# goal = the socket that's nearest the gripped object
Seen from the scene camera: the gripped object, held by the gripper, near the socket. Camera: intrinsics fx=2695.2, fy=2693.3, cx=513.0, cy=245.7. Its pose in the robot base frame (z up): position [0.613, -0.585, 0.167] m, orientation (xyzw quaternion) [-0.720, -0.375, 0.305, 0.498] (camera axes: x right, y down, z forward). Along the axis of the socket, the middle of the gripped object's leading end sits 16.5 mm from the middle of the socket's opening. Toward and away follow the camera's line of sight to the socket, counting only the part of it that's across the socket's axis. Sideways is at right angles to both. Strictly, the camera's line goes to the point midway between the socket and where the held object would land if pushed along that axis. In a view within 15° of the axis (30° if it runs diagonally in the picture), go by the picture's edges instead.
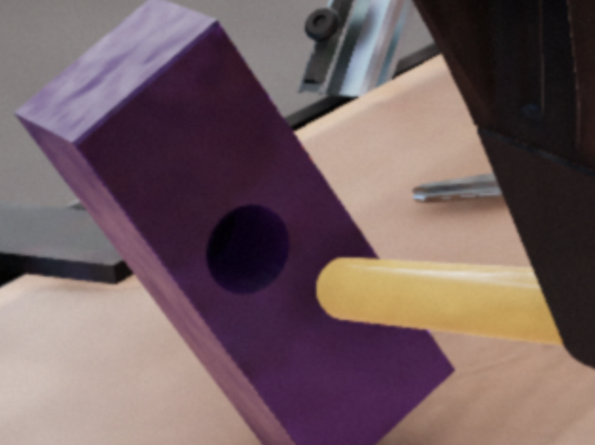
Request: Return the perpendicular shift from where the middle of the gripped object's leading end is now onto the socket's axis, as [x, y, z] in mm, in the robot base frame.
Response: [0.0, -5.9, 3.2]
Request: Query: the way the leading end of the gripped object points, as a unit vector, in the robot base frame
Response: [-0.98, -0.14, -0.17]
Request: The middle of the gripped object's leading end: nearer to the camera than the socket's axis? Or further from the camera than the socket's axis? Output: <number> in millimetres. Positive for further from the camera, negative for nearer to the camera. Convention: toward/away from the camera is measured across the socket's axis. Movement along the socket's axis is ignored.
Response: 6.6
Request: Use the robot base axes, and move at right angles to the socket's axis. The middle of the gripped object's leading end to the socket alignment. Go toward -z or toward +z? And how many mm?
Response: +z, 3.2 mm
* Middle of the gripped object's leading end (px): [337, 287]
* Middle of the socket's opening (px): [248, 249]
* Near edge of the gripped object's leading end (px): [314, 275]
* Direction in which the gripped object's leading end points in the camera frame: [-0.63, -0.04, 0.78]
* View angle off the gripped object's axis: 35°
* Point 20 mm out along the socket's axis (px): [311, 282]
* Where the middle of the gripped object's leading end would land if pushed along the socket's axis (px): [285, 260]
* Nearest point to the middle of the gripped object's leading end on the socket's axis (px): [300, 276]
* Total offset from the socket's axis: 6.7 mm
